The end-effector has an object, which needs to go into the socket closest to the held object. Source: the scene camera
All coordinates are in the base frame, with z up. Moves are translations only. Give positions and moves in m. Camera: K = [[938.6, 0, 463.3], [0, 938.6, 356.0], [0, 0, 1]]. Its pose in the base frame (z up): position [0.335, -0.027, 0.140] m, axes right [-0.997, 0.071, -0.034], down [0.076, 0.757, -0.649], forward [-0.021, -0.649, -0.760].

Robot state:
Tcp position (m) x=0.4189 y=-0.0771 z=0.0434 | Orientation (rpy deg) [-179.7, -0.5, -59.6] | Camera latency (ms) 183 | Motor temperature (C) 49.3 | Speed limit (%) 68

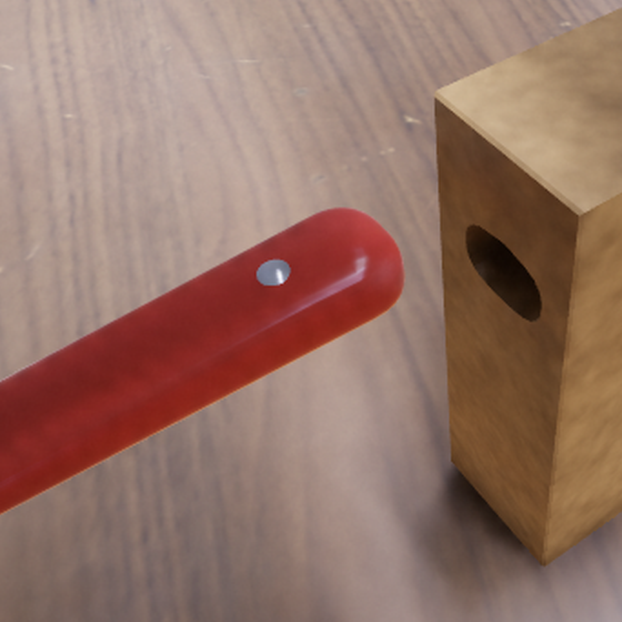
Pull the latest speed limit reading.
68%
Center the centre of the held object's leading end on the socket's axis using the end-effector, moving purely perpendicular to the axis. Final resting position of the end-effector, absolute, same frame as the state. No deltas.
x=0.4174 y=-0.0747 z=0.0297
